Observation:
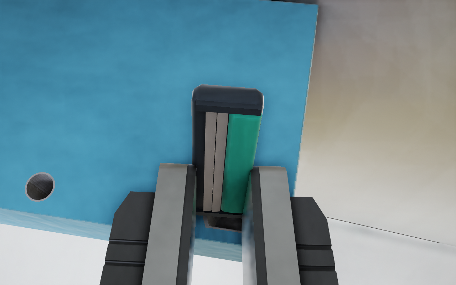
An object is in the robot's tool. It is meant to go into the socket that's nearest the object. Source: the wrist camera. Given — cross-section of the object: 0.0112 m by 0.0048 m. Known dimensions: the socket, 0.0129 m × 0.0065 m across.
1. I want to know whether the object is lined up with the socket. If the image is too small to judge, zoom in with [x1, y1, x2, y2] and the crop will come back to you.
[120, 105, 300, 285]
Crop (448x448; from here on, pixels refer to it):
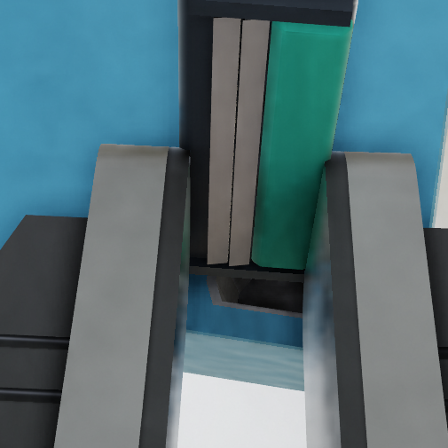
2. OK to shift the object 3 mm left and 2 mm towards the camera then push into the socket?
No. That move goes the wrong way. Tilt the object's rear end 11.1° left and 8.0° towards the camera, pivoting on its leading end. Twist it 6.7° clockwise, as seen from its rear end. Move the object 3 mm right and 2 mm towards the camera. Then slide it straight in.
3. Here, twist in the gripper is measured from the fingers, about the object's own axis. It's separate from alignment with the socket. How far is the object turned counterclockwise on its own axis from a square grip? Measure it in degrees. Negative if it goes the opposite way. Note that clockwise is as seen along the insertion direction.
-2.7
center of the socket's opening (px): (289, 275)
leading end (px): (246, 255)
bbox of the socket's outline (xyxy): [215, 234, 362, 320]
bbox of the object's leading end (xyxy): [181, 227, 311, 284]
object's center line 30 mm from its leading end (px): (262, 54)
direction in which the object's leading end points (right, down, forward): [-0.05, 0.55, 0.83]
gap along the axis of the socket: 5 mm
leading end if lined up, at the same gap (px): (284, 260)
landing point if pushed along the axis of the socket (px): (252, 270)
